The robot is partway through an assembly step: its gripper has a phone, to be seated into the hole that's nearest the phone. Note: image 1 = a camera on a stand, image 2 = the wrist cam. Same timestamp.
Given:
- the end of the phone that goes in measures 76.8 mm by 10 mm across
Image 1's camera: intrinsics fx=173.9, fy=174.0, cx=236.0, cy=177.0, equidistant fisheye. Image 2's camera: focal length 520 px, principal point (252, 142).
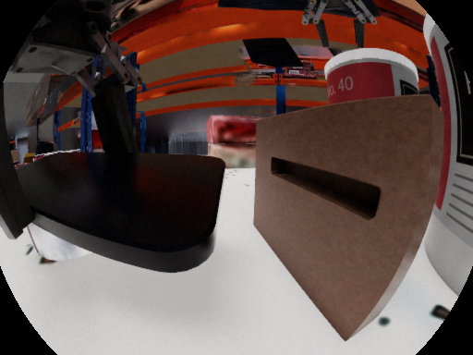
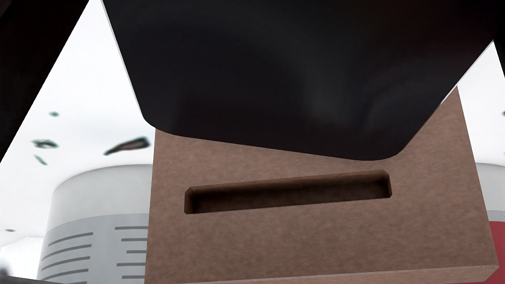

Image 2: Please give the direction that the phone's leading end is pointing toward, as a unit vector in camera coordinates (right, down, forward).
[-0.05, 0.39, 0.92]
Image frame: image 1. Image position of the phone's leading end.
(222, 192)
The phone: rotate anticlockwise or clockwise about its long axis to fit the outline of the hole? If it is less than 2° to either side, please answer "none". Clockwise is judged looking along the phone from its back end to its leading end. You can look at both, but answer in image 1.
Anticlockwise
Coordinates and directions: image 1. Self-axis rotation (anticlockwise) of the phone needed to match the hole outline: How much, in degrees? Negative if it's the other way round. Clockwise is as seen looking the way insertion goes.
9
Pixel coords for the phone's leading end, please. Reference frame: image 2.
(269, 135)
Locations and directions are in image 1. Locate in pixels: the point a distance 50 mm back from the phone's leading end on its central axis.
(115, 182)
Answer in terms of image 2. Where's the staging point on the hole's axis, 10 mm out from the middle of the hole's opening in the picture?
(280, 182)
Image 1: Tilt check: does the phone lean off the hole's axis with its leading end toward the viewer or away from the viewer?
Toward
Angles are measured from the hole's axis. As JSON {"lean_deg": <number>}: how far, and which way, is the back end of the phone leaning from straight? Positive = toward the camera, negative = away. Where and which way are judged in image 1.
{"lean_deg": -12}
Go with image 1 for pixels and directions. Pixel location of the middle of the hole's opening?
(306, 177)
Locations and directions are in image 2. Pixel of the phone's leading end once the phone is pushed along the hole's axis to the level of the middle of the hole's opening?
(285, 182)
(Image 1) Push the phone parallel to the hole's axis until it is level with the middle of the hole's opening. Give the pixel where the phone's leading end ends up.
(304, 185)
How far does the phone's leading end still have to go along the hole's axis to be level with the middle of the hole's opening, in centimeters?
3.91 cm
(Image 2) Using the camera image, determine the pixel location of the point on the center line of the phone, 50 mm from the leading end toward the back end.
(286, 47)
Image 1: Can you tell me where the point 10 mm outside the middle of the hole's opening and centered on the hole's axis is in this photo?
(288, 179)
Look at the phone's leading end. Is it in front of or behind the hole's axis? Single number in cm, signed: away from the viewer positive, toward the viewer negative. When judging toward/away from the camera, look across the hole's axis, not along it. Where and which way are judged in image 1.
0.17
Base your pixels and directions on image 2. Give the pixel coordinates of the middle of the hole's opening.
(284, 192)
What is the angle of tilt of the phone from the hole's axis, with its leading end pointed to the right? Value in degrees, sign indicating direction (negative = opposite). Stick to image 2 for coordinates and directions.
-12
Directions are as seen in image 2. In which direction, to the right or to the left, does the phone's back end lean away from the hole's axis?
Right
